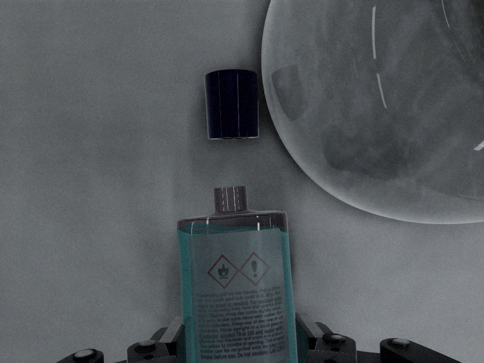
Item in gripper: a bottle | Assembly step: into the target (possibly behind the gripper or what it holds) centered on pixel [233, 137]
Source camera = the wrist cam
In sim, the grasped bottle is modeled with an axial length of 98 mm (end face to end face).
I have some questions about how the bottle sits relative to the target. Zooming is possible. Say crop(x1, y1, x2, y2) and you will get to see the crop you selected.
crop(80, 90, 290, 300)
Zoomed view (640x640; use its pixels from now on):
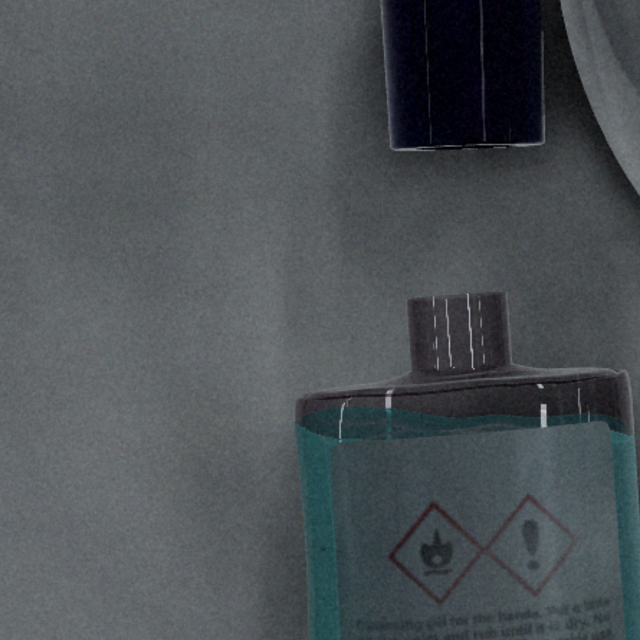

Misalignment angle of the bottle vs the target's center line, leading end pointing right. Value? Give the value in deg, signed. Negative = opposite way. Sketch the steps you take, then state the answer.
Leading end at (456, 296)
30 mm back along its center line: (471, 500)
If it were straight, that would be at (468, 493)
The difference has a component of 2.7 px right
At about 6.73 px/mm, that's 2.7 / 6.73 = 0.4 mm
Its rear end leans asin(0.4 / 30) = 1° that way, so its leading end points left
Answer: -1

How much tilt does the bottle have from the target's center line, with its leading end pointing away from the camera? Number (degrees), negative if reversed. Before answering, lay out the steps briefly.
If it were straight, the bottle would be seen about 96° from end-on
It's seen about 88° from end-on
Its rear end leans 96 - 88 = 8° toward the camera, so its leading end points away from the camera
Answer: 8

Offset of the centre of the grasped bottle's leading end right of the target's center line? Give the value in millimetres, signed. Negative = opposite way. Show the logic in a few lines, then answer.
Leading end at (456, 296), target at (467, 146)
Gap along the axis ≈ 21.9 mm
Pushed straight in, it lands at (447, 147)
Its miss has a component of 20.3 px left
Scale that way ≈ 6.91 px/mm
Offset = 20.3 / 6.91 = 2.9 mm
Answer: -2.9

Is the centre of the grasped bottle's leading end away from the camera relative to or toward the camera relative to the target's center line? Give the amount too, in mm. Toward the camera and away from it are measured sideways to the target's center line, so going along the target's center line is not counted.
Can't tell exactly from this view: somewhere between 12.0 mm toward and 9.0 mm away. A closer look or another angle would help.
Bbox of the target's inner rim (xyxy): [415, 142, 520, 149]
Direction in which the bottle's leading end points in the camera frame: [-0.07, -1.00, 0.05]
